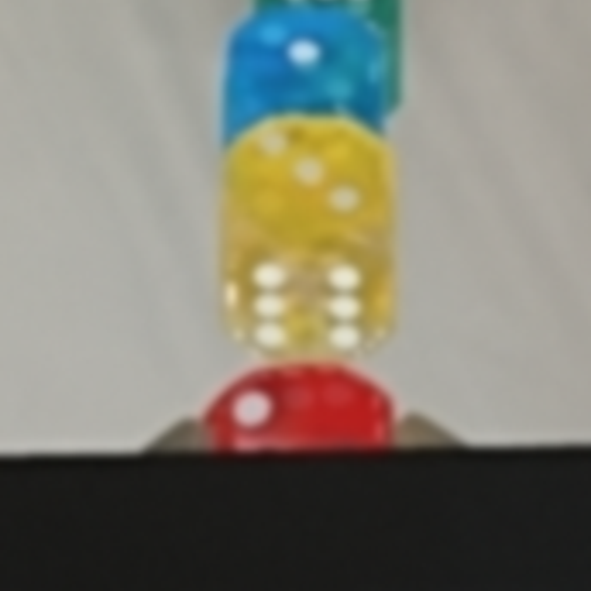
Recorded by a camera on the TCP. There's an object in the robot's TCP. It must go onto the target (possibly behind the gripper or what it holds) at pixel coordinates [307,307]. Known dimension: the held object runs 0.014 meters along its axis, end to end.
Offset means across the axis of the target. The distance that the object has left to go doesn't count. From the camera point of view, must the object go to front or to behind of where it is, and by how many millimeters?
To front, 1 mm

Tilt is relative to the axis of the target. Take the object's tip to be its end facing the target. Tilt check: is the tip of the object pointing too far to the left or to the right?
left

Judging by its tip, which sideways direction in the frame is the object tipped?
Left
